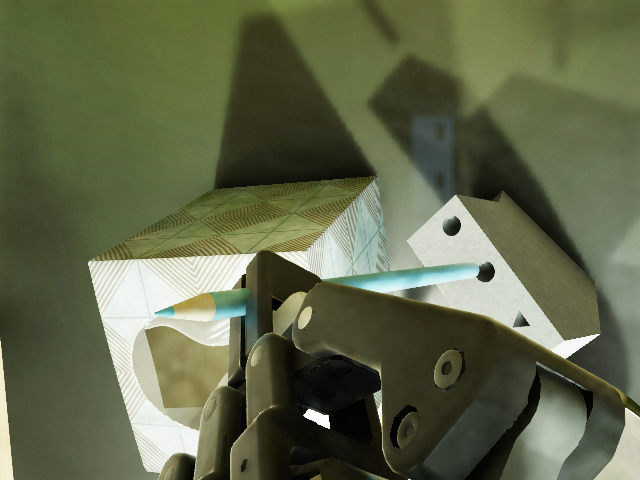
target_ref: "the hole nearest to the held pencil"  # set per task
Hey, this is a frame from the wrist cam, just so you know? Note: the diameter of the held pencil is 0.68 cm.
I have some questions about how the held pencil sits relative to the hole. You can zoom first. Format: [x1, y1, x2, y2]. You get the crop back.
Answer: [420, 220, 530, 330]
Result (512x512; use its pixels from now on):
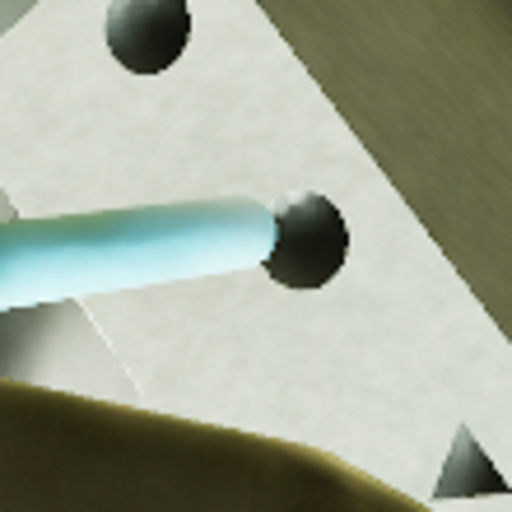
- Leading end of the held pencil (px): (245, 231)
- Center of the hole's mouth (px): (301, 240)
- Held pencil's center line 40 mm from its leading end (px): (47, 258)
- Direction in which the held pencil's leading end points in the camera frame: [0.58, -0.02, 0.81]
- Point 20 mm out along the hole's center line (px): (202, 239)
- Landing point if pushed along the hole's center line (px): (321, 232)
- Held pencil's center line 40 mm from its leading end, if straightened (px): (18, 227)

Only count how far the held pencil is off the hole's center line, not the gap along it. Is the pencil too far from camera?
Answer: No

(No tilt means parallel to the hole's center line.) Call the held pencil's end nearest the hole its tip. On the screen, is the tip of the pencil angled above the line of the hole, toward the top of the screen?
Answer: Yes

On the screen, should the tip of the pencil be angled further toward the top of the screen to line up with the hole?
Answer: No

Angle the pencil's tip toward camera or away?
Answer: toward

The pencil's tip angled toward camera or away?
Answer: away
